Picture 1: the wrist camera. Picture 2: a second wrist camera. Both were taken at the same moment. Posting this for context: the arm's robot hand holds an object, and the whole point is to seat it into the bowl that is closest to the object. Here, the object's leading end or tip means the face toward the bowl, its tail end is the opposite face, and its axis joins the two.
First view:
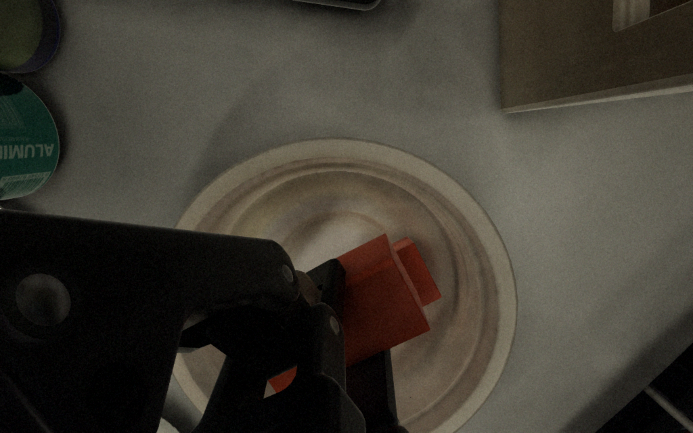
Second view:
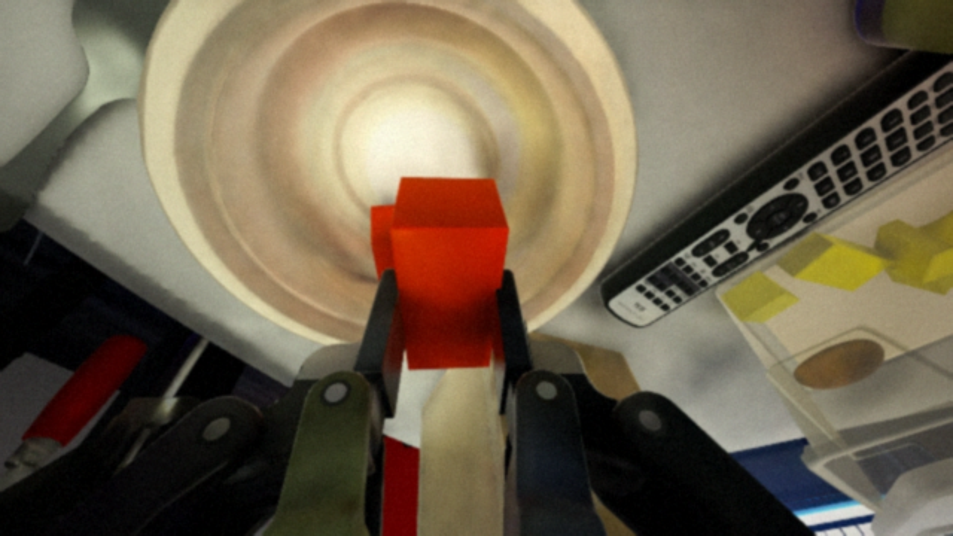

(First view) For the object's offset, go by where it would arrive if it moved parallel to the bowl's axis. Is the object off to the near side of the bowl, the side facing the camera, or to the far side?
near
